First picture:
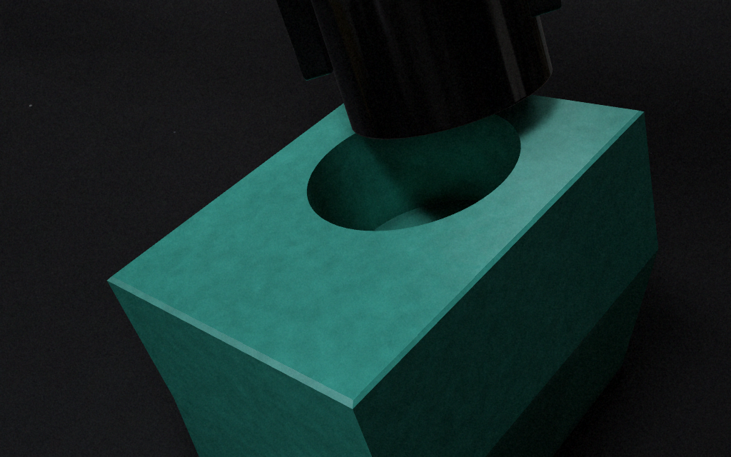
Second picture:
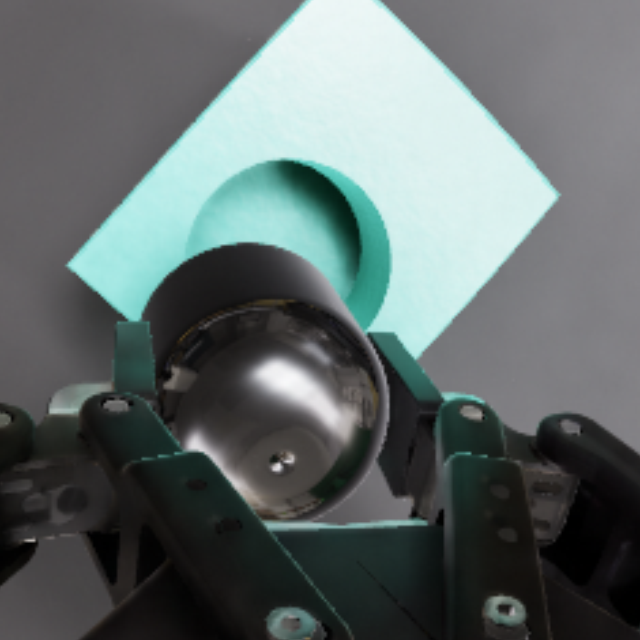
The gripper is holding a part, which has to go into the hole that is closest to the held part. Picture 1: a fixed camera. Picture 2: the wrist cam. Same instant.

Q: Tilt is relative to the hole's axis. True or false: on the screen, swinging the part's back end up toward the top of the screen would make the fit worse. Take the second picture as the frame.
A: False
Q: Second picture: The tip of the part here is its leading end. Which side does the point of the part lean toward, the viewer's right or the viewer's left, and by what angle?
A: The viewer's left, 3°
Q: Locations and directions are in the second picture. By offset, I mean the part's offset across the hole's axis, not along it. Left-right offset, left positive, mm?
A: 12.0 mm
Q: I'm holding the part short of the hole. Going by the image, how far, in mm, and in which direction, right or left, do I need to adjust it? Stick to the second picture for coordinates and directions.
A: 12.0 mm, right
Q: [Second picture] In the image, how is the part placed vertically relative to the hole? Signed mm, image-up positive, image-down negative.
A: -19.0 mm
